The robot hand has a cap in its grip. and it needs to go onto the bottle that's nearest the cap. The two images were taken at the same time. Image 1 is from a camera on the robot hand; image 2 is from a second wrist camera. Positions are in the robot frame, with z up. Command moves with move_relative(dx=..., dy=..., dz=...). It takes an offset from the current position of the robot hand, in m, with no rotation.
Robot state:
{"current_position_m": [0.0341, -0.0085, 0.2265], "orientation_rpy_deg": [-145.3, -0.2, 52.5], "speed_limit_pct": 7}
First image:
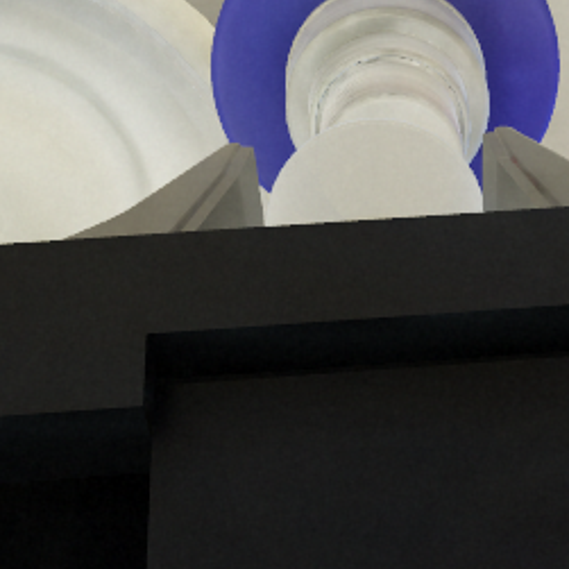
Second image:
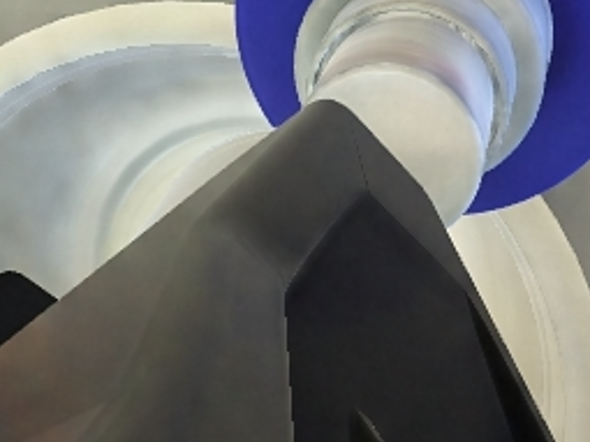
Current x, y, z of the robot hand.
[0.0341, -0.0085, 0.2265]
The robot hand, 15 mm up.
move_relative(dx=0.0000, dy=0.0000, dz=0.0150)
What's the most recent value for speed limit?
7%
